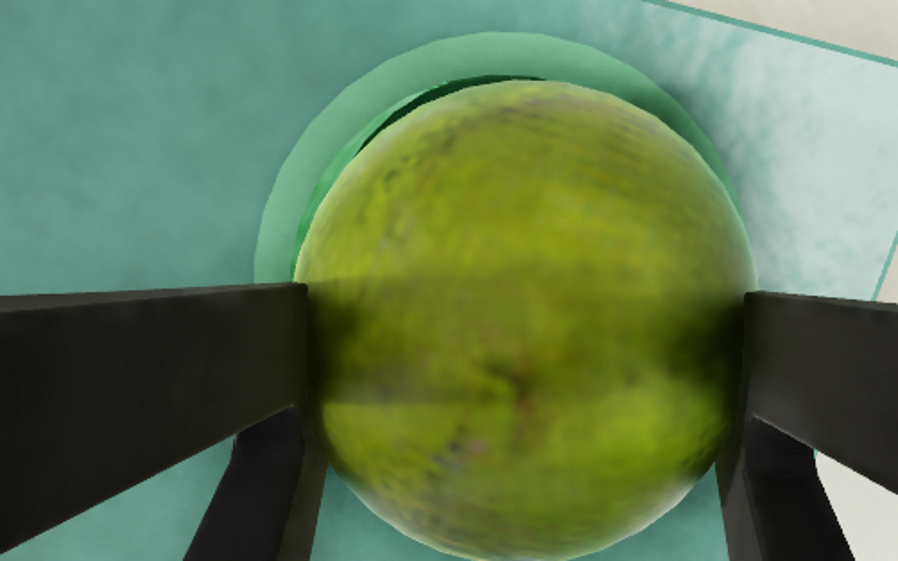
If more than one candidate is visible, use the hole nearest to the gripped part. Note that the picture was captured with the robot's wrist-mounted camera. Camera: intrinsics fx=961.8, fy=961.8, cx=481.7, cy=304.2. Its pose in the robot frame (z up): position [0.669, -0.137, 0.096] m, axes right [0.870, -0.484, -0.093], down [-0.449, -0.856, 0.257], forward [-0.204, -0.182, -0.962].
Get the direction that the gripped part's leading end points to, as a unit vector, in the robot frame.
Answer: [0.02, 0.05, -1.00]
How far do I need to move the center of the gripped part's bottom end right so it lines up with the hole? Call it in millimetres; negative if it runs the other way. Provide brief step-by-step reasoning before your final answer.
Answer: Leading end at (521, 321), hole at (496, 299)
Gap along the axis ≈ 9.1 mm
Pushed straight in, it lands at (526, 298)
Its miss has a component of 28.7 px right
Scale that way ≈ 9.33 px/mm
Offset = 28.7 / 9.33 = 3.1 mm
So: -3.1
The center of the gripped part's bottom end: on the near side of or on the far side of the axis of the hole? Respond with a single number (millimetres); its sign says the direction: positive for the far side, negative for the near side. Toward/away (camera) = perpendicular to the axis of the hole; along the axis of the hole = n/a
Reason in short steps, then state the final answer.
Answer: Leading end at (521, 321), hole at (496, 299)
Gap along the axis ≈ 9.1 mm
Pushed straight in, it lands at (526, 298)
Its miss has a component of 8.5 px to the near side
Scale that way ≈ 9.01 px/mm
Offset = 8.5 / 9.01 = 0.9 mm
So: -0.9
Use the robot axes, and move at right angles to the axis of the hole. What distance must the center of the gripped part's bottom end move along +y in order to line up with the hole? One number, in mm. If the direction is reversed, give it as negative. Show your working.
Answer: Move right ≈ -3.1 mm, along [0.74, -0.67, 0.00]
Move to the far side ≈ 0.9 mm, along [-0.67, -0.74, 0.00]
y: -3.1 × -0.67 + 0.9 × -0.74 = 1.4 mm
So: 1.4
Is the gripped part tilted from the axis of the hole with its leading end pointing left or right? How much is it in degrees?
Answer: 1° left
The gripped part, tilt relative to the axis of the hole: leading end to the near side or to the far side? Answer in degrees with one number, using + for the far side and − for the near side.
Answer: -3
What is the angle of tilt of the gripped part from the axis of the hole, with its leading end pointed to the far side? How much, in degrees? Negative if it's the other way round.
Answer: -3
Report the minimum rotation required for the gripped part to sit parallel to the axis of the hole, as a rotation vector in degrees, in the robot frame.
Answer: [-3, 1, 0]
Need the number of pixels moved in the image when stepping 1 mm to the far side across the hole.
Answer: 9.0
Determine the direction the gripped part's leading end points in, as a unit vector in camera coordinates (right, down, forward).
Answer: [0.09, -0.31, 0.95]
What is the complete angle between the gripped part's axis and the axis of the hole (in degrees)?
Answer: 3
